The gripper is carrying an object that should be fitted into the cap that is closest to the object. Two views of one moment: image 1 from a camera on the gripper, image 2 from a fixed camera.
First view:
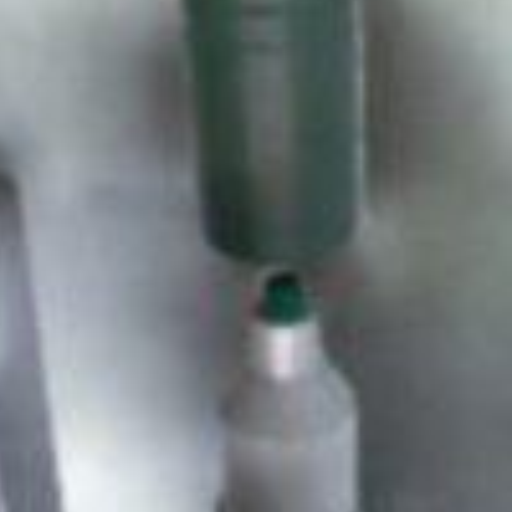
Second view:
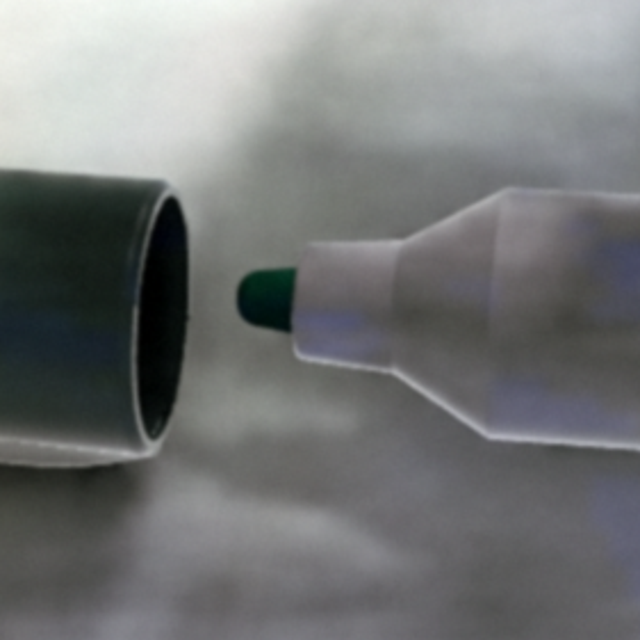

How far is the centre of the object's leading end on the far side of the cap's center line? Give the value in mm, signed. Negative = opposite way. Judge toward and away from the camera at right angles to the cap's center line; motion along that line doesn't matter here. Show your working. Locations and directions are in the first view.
The first view: leading end at (282, 275), cap at (281, 228)
The second view: leading end at (237, 296), cap at (163, 318)
Let g be the gap along the axis, d the offset away from the first view's camera, and s the offset to the right in the first view
s ≈ -0.2 mm
In the first view it looks 4.9 mm out along the axis: 0.9 g - 0.44 d = 4.9
In the second view it looks -1.7 mm across the axis (down is positive): 0.99 d - 0.13 s = -1.7
Solving: g = 4.6 mm, d = -1.7 mm
Final answer: -1.7
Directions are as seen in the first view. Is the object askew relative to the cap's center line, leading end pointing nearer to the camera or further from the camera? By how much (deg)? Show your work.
Leading end at (282, 275)
20 mm back along its center line: (286, 433)
If it were straight, that would be at (290, 431)
The difference has a component of 1.8 px nearer to the camera
At about 5.24 px/mm, that's 1.8 / 5.24 = 0.3 mm
Its rear end leans asin(0.3 / 20) = 1° that way, so its leading end points further from the camera
Final answer: 1° further
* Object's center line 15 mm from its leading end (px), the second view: (481, 312)
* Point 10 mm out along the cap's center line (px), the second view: (323, 331)
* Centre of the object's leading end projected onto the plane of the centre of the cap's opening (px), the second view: (164, 291)
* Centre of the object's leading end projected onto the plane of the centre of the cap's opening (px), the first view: (280, 235)
